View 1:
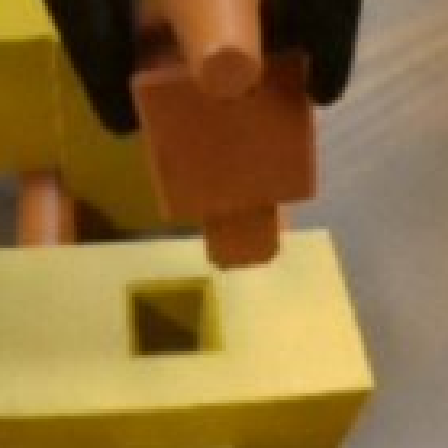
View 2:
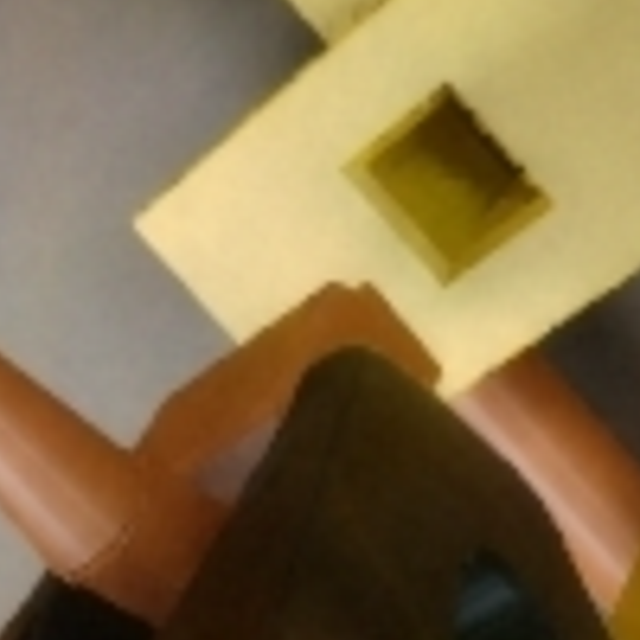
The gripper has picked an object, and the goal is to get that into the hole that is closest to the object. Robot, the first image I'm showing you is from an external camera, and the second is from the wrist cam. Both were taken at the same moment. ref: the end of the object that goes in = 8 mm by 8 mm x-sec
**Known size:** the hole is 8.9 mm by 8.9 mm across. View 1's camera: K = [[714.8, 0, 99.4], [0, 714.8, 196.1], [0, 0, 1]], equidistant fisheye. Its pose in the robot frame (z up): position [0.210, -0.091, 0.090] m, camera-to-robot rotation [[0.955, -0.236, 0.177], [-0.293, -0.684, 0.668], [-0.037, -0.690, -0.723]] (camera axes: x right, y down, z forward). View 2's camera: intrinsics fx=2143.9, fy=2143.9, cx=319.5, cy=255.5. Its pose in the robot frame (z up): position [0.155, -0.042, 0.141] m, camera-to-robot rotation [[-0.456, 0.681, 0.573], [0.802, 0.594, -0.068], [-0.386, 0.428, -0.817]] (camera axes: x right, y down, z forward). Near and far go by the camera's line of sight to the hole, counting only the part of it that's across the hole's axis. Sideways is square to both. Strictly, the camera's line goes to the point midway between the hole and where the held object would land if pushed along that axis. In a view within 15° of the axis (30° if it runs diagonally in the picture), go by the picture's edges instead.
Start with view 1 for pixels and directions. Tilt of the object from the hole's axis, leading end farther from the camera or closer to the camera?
Closer
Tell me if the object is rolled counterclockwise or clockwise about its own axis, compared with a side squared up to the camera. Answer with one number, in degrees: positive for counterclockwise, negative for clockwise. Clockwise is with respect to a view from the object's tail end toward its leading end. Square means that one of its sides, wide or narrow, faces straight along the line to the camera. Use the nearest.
1.2
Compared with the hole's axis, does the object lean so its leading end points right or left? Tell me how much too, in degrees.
11.2 degrees right
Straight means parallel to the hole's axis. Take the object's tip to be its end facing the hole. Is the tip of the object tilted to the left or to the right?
The tip is tilted to the right.
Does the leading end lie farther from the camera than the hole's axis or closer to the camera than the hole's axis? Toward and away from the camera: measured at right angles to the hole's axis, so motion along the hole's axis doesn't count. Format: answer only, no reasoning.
Farther
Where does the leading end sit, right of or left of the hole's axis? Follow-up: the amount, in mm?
7.0 mm right
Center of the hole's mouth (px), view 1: (172, 316)
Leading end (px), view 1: (242, 250)
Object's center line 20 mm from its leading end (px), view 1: (224, 110)
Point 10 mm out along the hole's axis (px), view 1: (176, 263)
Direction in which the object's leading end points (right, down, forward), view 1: [0.22, 0.72, 0.66]
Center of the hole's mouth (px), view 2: (445, 186)
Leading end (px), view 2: (368, 338)
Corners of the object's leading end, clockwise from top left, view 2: (298, 326), (375, 272), (440, 350), (362, 402)
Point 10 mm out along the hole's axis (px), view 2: (391, 251)
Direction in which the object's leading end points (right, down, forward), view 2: [0.21, -0.38, 0.90]
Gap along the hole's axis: 6.4 mm
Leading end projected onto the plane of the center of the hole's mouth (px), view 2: (403, 295)
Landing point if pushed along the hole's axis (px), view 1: (236, 283)
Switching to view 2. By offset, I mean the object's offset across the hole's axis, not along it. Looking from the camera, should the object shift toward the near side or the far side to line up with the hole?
Near side
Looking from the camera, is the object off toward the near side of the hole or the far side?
Far side
